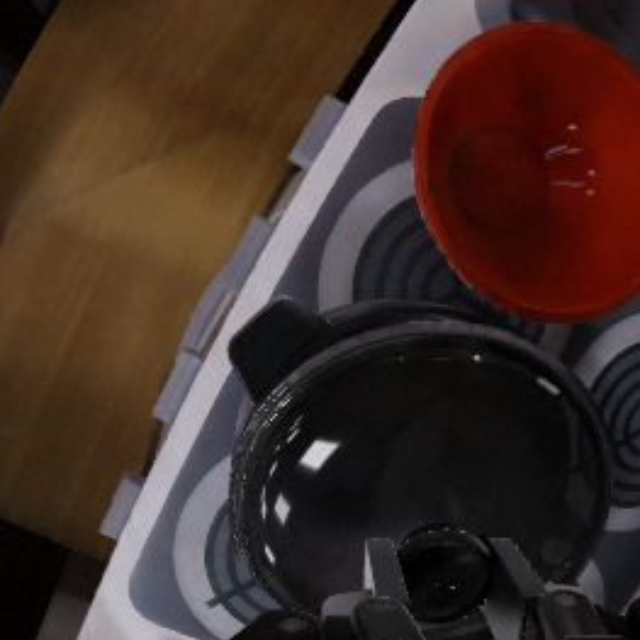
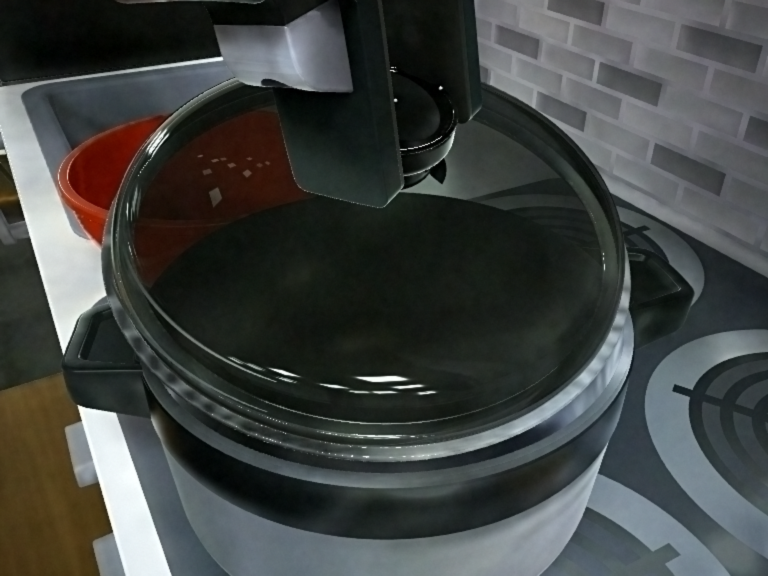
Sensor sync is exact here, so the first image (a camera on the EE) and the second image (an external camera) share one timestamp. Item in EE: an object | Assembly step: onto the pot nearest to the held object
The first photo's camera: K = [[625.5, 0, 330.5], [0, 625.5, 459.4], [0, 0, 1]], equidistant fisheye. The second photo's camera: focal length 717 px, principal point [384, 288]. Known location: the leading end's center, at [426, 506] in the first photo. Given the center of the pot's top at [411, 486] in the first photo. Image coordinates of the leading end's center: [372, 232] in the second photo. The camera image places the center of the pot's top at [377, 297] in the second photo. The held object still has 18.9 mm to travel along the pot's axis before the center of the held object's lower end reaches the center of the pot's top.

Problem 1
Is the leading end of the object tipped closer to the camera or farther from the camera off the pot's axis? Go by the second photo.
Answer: Farther
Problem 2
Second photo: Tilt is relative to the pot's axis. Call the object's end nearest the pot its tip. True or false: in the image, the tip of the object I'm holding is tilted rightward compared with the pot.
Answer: False
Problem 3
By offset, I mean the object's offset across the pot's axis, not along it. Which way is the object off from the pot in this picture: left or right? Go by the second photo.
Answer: left
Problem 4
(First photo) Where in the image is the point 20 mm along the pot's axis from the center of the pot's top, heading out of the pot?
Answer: [430, 510]
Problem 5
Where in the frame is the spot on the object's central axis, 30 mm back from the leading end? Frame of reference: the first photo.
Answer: [440, 572]
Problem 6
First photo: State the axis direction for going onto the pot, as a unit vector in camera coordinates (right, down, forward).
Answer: [-0.18, -0.34, 0.92]
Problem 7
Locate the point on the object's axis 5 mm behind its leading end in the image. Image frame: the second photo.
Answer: [373, 217]
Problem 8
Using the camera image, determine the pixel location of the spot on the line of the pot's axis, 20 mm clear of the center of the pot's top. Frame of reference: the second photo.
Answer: [377, 228]
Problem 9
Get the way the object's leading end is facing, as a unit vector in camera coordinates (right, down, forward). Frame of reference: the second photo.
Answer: [-0.09, 0.66, 0.75]
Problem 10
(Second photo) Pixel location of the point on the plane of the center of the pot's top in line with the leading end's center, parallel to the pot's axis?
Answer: [372, 298]
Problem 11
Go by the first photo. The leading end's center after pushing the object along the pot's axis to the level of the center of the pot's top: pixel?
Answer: [408, 484]
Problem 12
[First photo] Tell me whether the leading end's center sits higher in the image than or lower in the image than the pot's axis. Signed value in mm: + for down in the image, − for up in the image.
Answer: -1.0
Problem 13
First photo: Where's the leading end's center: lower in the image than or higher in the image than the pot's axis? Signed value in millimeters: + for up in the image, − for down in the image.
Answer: 1.0
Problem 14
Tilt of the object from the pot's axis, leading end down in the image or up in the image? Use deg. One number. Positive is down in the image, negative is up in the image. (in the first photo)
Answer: -12
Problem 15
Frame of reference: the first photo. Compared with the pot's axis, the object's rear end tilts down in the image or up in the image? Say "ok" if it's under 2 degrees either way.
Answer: Down
